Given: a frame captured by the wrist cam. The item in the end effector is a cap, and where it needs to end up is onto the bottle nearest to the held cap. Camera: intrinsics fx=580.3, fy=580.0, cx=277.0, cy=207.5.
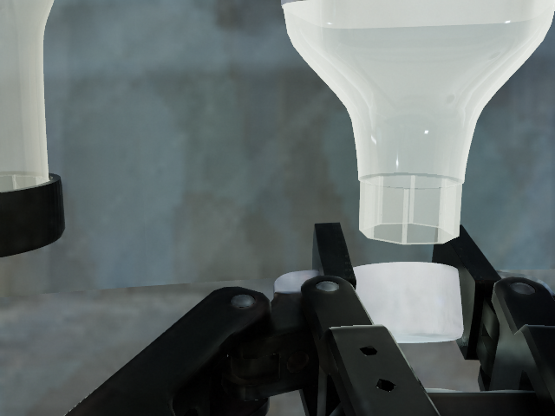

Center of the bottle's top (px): (407, 232)
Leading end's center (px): (398, 273)
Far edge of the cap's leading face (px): (401, 283)
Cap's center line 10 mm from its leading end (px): (400, 311)
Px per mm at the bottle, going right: 4.0
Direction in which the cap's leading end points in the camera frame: [0.01, -0.96, 0.29]
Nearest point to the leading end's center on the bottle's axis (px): (405, 274)
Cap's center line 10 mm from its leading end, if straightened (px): (396, 309)
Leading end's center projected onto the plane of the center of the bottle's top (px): (400, 231)
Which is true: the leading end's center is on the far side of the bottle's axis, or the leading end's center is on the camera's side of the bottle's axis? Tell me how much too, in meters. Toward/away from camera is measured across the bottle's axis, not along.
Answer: 0.001 m to the far side
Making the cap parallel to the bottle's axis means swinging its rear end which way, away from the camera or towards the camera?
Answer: Away
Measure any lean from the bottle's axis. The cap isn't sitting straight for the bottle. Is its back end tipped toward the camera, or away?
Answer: Toward
